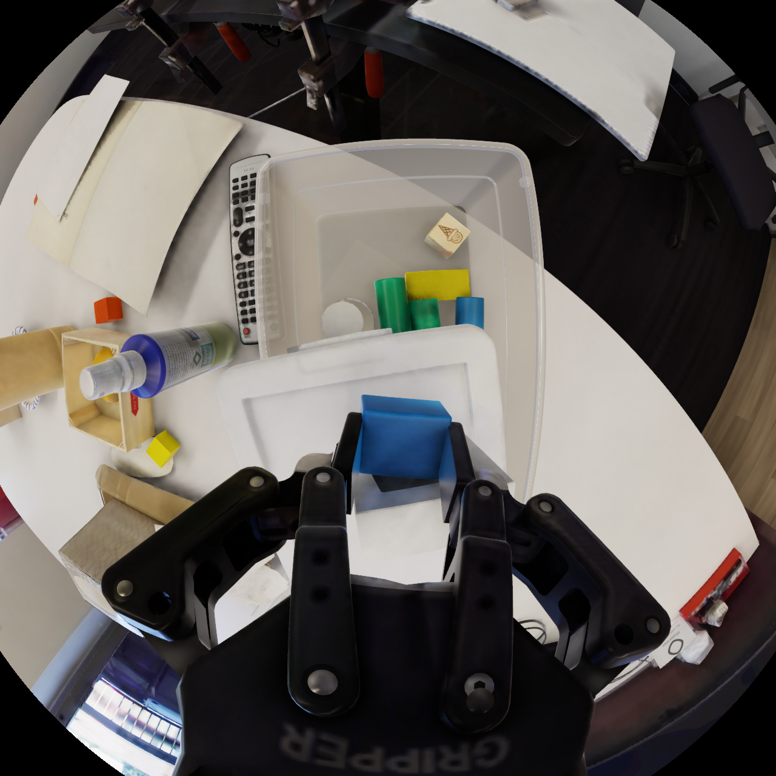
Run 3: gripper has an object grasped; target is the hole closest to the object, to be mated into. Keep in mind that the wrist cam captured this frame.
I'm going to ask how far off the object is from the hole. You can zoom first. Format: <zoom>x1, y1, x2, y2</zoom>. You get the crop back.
<zoom>290, 330, 480, 520</zoom>
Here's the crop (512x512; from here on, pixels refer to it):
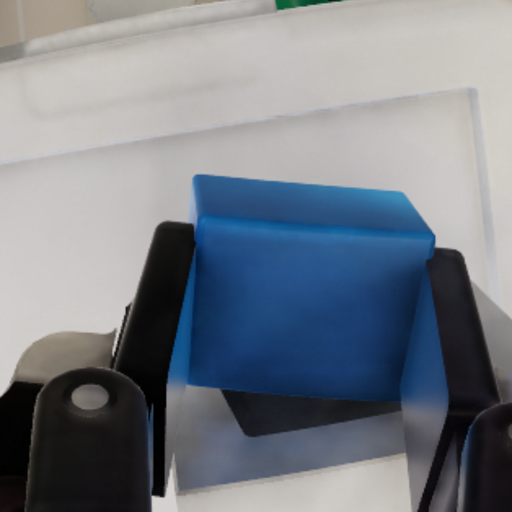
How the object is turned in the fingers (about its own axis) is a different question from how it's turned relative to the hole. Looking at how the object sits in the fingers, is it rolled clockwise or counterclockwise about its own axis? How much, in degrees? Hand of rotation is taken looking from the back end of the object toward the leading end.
counterclockwise, 2°
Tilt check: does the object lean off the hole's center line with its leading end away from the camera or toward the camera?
away
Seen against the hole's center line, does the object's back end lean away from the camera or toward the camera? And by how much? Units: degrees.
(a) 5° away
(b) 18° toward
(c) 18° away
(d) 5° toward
d
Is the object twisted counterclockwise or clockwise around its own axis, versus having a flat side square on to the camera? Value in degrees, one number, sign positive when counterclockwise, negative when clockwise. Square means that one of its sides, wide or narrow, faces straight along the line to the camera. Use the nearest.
6
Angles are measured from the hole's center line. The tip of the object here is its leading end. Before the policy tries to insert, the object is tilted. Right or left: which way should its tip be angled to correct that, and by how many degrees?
Right, 11 degrees
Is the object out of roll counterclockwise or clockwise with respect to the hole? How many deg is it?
clockwise, 9°
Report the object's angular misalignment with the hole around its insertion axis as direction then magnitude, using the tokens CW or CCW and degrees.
CW 9
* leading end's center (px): (286, 368)
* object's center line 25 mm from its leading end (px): (305, 230)
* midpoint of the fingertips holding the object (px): (303, 280)
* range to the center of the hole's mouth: 14.5 cm
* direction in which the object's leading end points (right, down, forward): [-0.10, 0.94, 0.34]
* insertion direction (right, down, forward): [0.08, 0.97, 0.25]
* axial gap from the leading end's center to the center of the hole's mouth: 5 mm
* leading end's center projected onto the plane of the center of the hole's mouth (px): (288, 394)
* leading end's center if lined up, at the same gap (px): (336, 366)
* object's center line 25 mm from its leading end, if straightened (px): (274, 224)
